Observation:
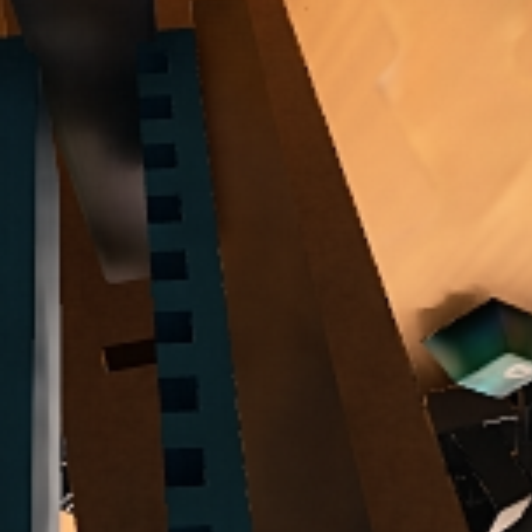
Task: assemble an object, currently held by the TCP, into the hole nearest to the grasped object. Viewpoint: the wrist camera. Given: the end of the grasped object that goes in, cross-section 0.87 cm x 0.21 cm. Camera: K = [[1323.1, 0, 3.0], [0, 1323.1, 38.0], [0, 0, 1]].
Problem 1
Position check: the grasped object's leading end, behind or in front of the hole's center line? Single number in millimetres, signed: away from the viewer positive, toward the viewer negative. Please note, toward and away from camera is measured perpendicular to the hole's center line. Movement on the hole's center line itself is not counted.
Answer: -3
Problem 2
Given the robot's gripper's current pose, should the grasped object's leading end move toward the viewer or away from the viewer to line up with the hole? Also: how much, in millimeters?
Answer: Away, 3 mm
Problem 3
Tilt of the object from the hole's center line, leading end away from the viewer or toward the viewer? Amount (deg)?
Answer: Away, 4°
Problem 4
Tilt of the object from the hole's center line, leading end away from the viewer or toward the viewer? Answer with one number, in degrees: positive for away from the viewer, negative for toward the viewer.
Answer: 4
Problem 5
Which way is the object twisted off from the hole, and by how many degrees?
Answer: Clockwise, 7°
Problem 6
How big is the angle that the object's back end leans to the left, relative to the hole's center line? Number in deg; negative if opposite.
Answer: -1
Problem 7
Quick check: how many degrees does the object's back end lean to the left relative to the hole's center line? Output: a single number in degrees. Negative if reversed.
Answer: -1
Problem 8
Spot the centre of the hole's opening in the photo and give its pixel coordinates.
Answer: x=150, y=351
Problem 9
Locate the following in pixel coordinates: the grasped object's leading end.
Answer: x=136, y=273
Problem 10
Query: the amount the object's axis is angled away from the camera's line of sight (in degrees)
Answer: 28°
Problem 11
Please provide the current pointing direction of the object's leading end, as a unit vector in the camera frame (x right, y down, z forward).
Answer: [0.16, 0.61, 0.78]
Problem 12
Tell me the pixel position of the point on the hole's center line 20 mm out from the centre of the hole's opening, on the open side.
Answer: x=129, y=236
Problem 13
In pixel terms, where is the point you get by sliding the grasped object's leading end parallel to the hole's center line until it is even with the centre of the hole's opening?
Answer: x=155, y=375
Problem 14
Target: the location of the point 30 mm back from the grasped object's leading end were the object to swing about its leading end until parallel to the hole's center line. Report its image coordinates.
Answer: x=91, y=39
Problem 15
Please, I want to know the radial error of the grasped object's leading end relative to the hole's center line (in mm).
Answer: 3 mm
